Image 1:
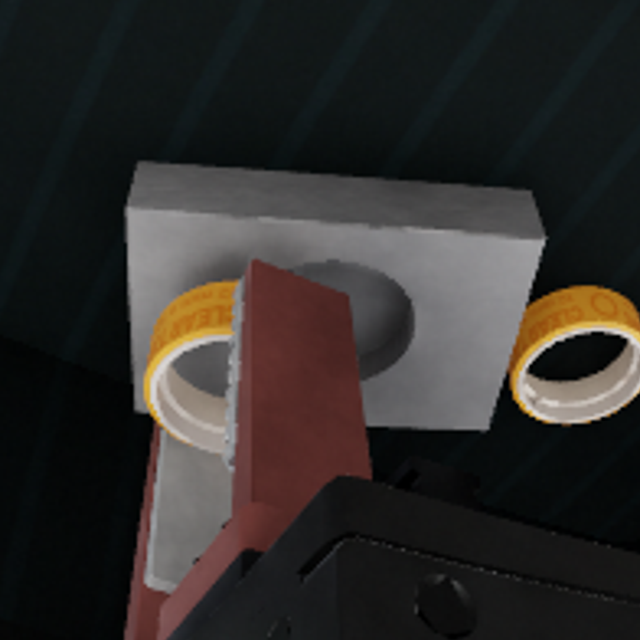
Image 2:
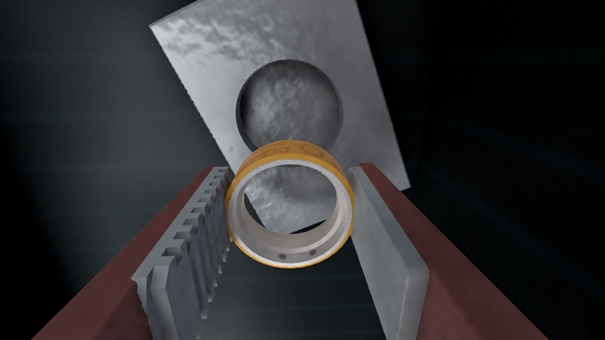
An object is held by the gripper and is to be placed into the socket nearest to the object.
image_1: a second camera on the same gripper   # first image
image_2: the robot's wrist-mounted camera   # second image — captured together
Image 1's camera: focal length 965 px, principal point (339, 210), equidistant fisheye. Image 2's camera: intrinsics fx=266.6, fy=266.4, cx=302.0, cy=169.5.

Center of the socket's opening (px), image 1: (330, 327)
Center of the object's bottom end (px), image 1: (240, 347)
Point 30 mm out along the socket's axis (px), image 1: (334, 435)
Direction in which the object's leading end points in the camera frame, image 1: [-0.03, -0.58, 0.81]
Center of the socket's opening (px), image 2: (290, 117)
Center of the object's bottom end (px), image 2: (290, 193)
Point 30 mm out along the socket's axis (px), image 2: (290, 143)
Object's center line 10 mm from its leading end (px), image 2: (290, 210)
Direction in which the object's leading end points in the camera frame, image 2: [-0.04, -0.38, 0.93]
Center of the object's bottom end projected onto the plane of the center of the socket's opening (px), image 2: (290, 173)
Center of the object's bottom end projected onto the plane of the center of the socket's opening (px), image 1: (244, 292)
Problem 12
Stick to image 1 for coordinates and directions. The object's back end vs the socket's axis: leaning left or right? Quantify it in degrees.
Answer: Right, 0.4°
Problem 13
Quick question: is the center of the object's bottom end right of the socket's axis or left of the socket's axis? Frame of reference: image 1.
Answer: Left
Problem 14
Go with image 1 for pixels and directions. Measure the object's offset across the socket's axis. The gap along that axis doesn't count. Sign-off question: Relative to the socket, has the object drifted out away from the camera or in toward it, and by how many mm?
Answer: In toward the camera, 9 mm
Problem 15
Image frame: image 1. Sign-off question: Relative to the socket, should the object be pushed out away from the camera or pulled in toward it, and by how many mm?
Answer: Out away from the camera, 9 mm
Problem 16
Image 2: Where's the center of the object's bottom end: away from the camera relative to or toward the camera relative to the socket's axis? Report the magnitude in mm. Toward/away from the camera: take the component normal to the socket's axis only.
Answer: Away, 20 mm
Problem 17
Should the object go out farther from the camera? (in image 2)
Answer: No
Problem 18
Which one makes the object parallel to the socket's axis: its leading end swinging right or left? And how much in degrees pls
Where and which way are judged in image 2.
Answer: Left, 0.4°
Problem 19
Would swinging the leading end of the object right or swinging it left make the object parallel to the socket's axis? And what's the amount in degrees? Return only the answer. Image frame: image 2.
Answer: Left, 0.4°
